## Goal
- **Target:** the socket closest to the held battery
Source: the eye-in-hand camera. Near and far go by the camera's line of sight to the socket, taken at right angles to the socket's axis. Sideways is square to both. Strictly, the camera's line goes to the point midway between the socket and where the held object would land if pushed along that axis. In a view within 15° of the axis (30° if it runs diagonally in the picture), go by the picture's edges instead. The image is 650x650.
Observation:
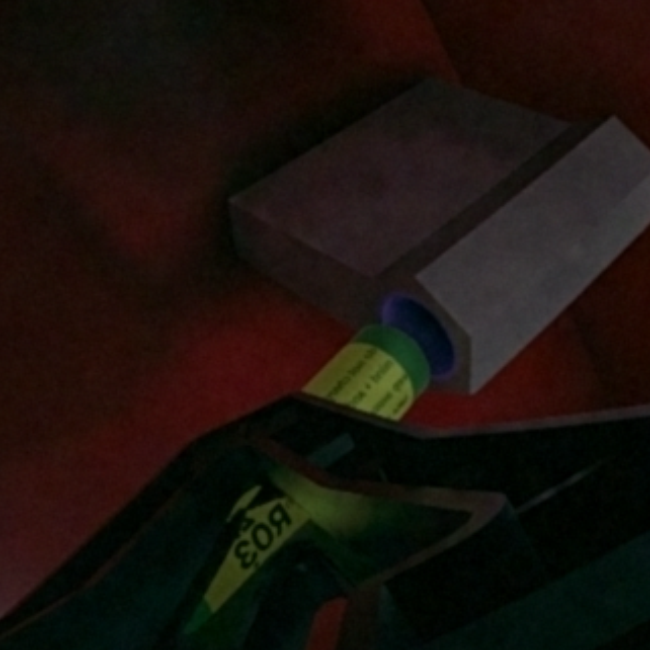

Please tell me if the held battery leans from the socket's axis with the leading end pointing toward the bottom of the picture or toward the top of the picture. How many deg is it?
Up, 7°

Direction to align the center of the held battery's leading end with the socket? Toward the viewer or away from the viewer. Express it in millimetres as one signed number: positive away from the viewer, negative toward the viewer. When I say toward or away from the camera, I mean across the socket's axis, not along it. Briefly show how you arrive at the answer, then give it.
Leading end at (399, 351), socket at (417, 336)
Gap along the axis ≈ 2.2 mm
Pushed straight in, it lands at (411, 342)
Its miss has a component of 8.0 px away from the viewer
Scale that way ≈ 4.44 px/mm
Offset = 8.0 / 4.44 = 1.8 mm
Answer: -1.8

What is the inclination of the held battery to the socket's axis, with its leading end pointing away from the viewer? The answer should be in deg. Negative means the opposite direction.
7

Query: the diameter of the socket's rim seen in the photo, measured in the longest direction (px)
94 px

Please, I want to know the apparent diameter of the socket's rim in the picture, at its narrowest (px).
51 px

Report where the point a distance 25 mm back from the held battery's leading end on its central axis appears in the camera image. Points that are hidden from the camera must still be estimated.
(270, 488)

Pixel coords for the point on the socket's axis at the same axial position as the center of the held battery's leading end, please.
(405, 346)
